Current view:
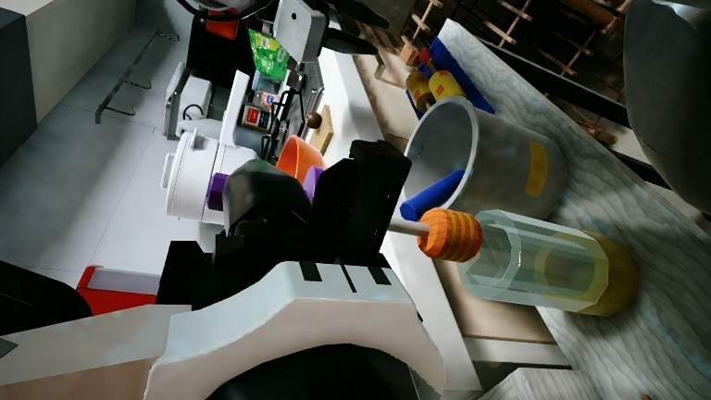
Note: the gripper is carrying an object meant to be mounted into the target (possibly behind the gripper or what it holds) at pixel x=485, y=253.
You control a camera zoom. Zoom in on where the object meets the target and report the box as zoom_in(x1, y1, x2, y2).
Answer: zoom_in(370, 130, 560, 320)
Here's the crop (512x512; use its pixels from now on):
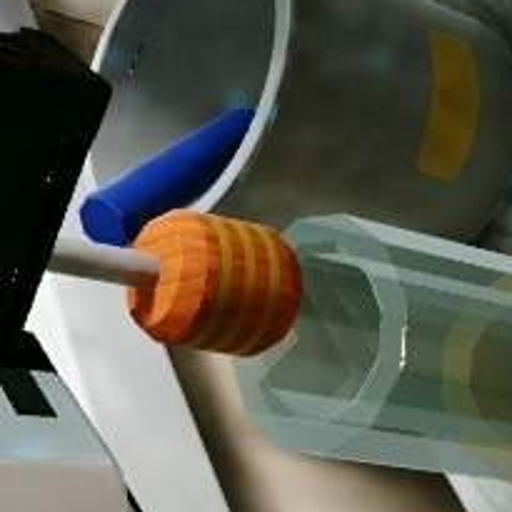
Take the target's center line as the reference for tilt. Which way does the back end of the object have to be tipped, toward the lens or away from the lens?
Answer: Toward the lens
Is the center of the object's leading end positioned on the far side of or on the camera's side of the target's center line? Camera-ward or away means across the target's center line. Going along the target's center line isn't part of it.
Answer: far side
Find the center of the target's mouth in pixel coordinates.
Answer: [309, 331]
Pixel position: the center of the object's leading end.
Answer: [268, 294]
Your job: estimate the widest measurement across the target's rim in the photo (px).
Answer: 179 px
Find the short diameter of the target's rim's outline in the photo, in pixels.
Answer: 127 px
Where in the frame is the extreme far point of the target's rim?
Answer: [251, 318]
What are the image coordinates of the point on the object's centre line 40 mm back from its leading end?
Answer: [84, 259]
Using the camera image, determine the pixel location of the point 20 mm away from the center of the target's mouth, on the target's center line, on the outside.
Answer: [225, 315]
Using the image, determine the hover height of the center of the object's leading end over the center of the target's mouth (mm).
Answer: 6.5 mm
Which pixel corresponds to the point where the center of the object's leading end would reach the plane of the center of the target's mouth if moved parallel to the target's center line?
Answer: [294, 299]
